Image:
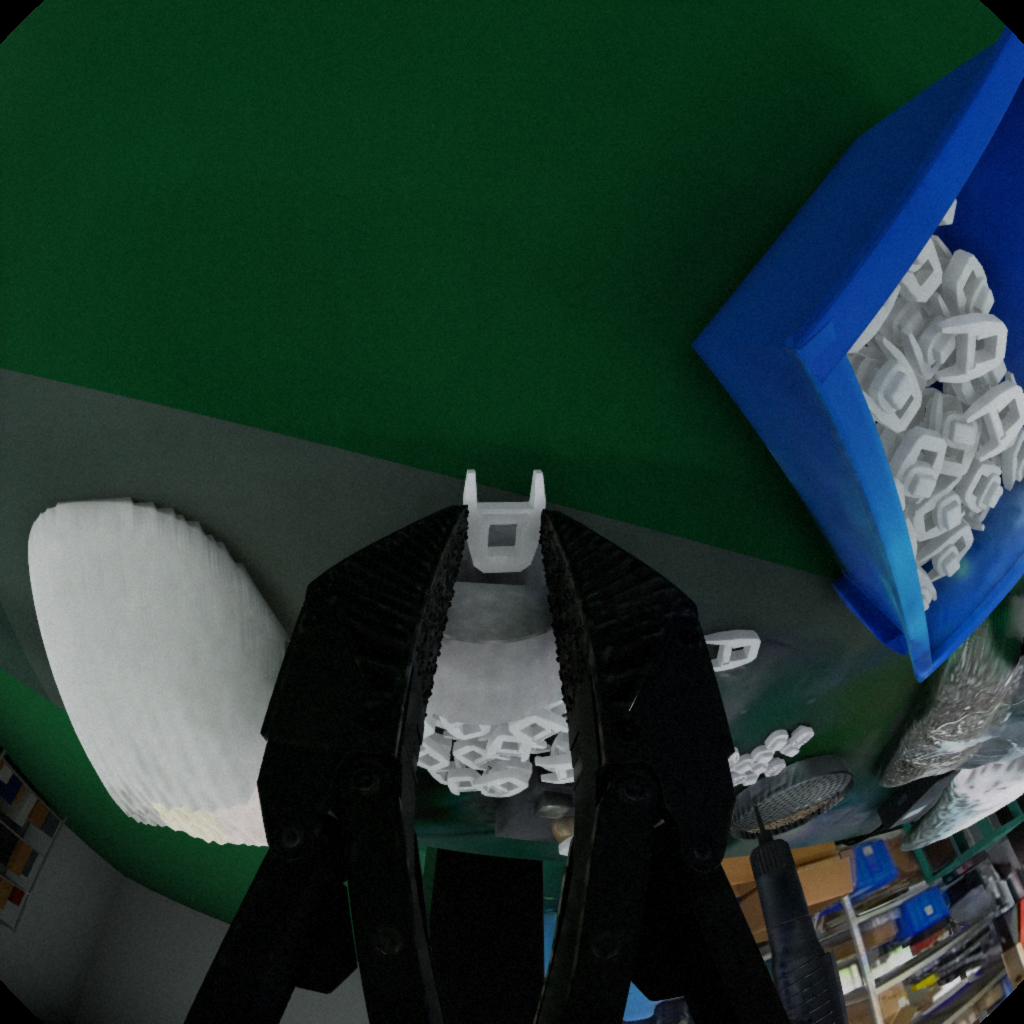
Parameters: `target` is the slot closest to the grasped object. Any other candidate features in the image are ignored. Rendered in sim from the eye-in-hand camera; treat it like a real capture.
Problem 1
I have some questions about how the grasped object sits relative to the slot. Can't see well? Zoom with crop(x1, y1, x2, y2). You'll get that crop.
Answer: crop(400, 440, 590, 630)
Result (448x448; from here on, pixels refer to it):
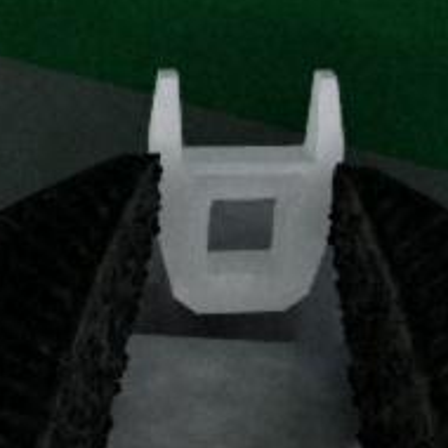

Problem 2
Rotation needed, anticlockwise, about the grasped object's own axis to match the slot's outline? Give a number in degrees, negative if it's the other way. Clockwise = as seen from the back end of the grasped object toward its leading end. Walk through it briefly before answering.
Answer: Across its leading end, its midline runs from (180, 303) to (293, 300)
Matched to the slot, that would run from (180, 299) to (295, 304)
So it's rolled about 10° anticlockwise
=> -10

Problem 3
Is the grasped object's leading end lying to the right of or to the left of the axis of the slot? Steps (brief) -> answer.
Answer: Leading end at (237, 302), slot at (201, 311)
Gap along the axis ≈ 2.0 mm
Pushed straight in, it lands at (237, 314)
Its miss has a component of 35.4 px to the right
Scale that way ≈ 7.8 px/mm
Offset = 35.4 / 7.8 = 4.5 mm
=> right

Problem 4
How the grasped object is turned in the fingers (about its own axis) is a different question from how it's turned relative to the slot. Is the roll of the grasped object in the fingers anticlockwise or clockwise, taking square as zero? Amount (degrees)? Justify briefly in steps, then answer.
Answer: Across its leading end, its midline runs from (180, 303) to (293, 300)
Square in the fingers, that would run from (180, 299) to (294, 304)
So it's rolled about 9° anticlockwise
=> anticlockwise, 9 degrees

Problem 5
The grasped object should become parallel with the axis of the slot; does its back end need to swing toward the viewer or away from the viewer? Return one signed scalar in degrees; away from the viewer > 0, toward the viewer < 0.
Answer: -7

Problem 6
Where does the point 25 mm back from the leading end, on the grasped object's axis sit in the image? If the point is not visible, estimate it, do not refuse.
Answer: (247, 116)

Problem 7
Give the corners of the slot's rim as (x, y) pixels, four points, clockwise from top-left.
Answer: (104, 280), (304, 292), (306, 343), (92, 331)

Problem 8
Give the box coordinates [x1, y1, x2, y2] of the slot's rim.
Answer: [92, 280, 306, 343]

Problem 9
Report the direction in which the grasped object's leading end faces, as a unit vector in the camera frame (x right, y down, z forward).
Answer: [-0.06, 0.93, 0.37]

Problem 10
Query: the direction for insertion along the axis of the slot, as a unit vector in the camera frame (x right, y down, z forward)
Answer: [-0.06, 0.87, 0.49]
